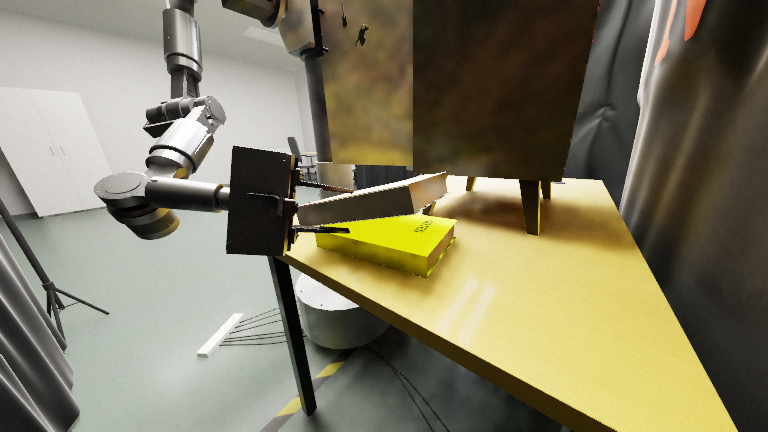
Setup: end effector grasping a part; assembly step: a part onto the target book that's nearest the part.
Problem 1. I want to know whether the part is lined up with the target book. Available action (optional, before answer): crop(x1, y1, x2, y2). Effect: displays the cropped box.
crop(210, 122, 520, 432)
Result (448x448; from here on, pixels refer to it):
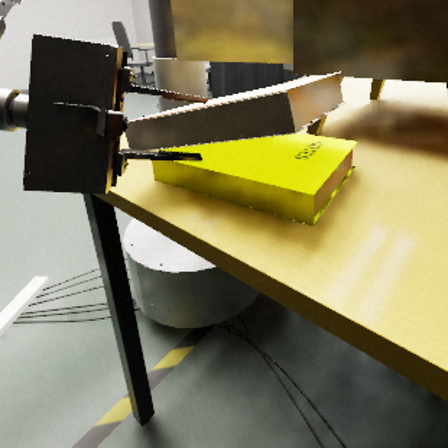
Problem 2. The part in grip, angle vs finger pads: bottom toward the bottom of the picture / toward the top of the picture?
down
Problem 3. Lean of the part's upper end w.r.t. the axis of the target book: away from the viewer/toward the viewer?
away
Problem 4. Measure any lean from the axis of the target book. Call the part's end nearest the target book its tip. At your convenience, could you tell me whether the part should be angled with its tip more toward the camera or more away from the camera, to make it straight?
Away
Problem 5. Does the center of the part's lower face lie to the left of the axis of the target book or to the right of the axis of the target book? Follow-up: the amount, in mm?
left, 20.3 mm
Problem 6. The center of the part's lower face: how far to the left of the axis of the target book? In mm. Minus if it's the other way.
20.3
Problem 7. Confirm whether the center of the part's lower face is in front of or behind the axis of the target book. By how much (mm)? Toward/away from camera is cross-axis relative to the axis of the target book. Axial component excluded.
Unclear from this view: probably between 35.0 mm in front and 11.0 mm in front. A closer look or another angle would help.
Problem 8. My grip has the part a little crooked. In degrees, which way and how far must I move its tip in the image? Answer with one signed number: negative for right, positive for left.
11°
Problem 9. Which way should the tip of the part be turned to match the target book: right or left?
Left
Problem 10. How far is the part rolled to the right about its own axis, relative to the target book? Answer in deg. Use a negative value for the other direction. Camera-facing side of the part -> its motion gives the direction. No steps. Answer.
0
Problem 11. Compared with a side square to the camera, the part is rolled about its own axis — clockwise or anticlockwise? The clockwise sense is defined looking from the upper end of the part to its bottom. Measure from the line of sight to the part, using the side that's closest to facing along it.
clockwise
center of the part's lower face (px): (240, 127)
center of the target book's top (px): (255, 147)
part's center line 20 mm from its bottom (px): (236, 112)
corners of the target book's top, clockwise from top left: (149, 154), (223, 122), (357, 141), (314, 193)
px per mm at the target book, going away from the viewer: 0.3
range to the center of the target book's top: 45.9 cm
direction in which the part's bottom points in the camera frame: [0.22, 0.96, 0.16]
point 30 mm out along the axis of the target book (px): (255, 127)
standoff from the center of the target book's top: 38.2 mm
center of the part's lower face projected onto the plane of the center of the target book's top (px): (241, 154)
